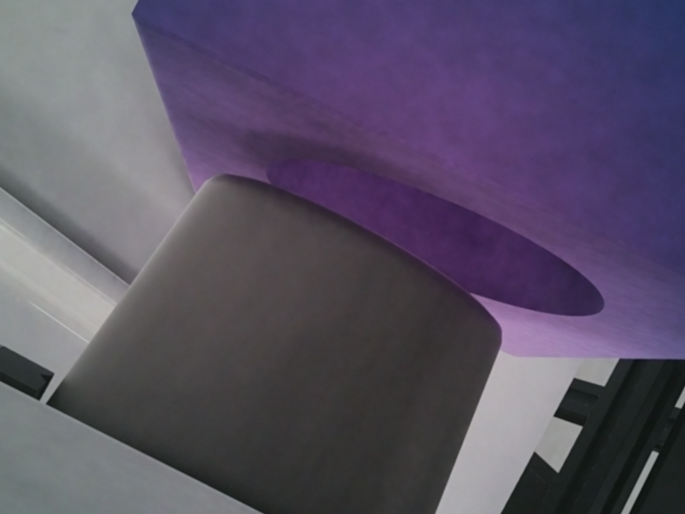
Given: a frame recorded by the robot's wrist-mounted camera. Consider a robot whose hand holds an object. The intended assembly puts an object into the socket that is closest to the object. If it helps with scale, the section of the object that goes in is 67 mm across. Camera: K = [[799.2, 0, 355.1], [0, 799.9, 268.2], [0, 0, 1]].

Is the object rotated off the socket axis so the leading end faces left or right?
right
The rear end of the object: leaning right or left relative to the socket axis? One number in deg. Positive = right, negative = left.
-5
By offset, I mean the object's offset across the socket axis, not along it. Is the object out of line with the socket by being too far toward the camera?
Yes
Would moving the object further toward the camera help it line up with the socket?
No
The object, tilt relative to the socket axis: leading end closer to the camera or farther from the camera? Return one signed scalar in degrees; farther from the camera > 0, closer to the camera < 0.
0
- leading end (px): (357, 255)
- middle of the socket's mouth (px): (428, 244)
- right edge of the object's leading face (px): (501, 332)
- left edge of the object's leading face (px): (216, 180)
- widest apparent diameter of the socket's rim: 363 px
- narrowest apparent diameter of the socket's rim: 78 px
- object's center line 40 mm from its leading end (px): (251, 450)
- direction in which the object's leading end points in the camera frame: [0.47, -0.87, 0.15]
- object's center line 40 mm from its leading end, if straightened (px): (269, 458)
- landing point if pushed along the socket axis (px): (378, 206)
